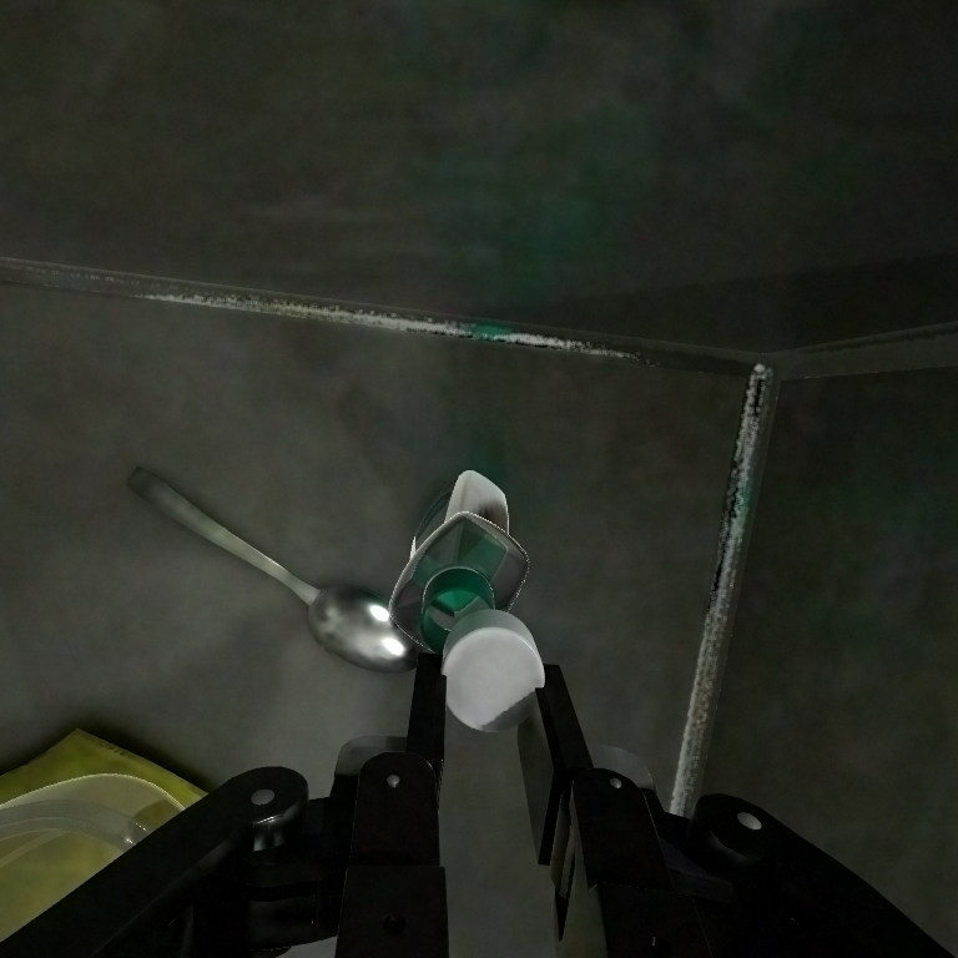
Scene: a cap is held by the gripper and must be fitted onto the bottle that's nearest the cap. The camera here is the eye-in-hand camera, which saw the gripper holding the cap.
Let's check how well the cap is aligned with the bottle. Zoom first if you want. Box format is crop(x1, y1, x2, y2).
crop(350, 490, 610, 750)
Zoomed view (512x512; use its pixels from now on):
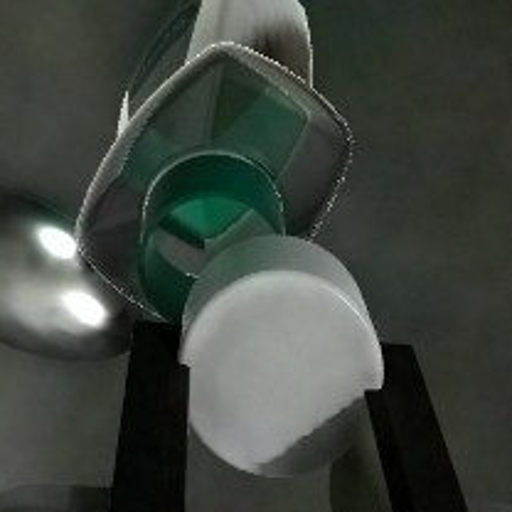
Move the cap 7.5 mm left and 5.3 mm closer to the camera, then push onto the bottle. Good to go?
No. Swing the cap's tail end 10 degrees farther from the camera, pivoting on its leading end. Then make that move, and push it straight on.
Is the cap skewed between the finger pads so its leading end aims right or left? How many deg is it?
Right, 2 degrees
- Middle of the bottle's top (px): [213, 263]
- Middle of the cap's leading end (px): [274, 326]
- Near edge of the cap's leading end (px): [270, 234]
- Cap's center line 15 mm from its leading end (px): [279, 365]
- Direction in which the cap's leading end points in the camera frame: [-0.01, 0.01, 1.00]
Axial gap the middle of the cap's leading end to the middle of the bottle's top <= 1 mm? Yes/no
No
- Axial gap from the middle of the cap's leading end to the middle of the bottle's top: 8.4 mm
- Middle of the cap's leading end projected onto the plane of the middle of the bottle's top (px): [271, 298]
